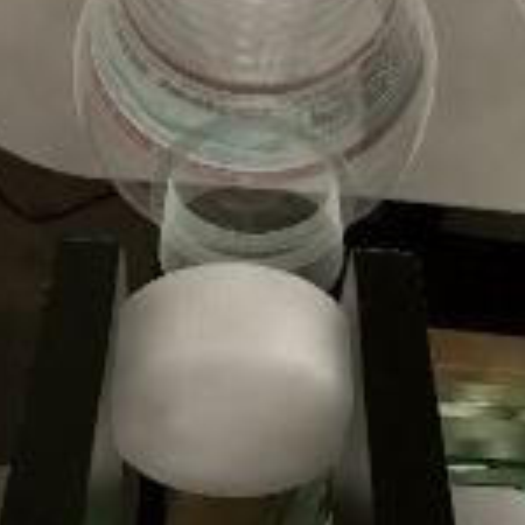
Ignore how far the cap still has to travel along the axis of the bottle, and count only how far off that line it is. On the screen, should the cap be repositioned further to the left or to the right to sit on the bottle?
It should be repositioned further to the right.
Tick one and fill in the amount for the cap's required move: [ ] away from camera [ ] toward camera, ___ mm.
Away from camera, 1.9 mm
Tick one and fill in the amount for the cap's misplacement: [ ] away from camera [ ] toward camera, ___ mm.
Toward camera, 1.9 mm
